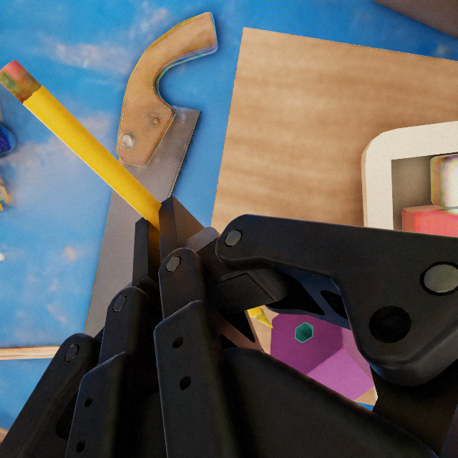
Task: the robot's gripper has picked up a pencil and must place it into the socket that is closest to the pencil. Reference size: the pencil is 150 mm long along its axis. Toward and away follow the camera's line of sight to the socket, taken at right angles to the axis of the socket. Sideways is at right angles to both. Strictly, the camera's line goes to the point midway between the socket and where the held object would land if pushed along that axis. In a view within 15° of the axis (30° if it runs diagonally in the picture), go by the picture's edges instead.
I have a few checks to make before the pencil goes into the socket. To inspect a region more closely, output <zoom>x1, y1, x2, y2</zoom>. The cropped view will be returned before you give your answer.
<zoom>260, 280, 360, 380</zoom>
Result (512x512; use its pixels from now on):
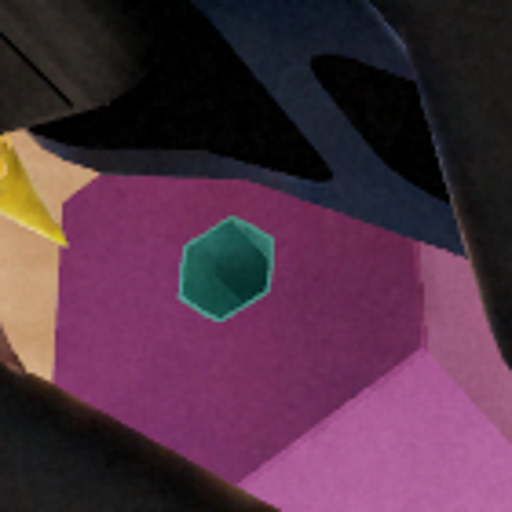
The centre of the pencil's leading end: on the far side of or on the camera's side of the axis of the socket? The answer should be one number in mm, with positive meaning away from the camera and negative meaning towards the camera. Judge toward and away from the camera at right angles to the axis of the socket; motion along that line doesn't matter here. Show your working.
Leading end at (66, 244), socket at (225, 268)
Gap along the axis ≈ 15.8 mm
Pushed straight in, it lands at (142, 315)
Its miss has a component of 29.9 px away from the camera
Scale that way ≈ 8.26 px/mm
Offset = 29.9 / 8.26 = 3.6 mm
=> 3.6
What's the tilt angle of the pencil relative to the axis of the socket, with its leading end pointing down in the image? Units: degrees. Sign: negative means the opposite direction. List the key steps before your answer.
Leading end at (66, 244)
10 mm back along its center line: (13, 193)
If it were straight, that would be at (14, 196)
The difference has a component of 1.3 px up in the image
At about 10.6 px/mm, that's 1.3 / 10.6 = 0.1 mm
Its rear end leans asin(0.1 / 10) = 1° that way, so its leading end points down in the image
=> 1
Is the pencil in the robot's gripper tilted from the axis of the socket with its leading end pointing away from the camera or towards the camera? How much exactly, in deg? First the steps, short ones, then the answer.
If it were straight, the pencil would be seen about 40° from end-on
It's seen about 42° from end-on
Its rear end leans 42 - 40 = 2° away from the camera, so its leading end points towards the camera
=> towards, 2°
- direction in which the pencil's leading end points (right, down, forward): [0.57, 0.63, 0.53]
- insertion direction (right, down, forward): [0.56, 0.61, 0.56]
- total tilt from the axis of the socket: 2°
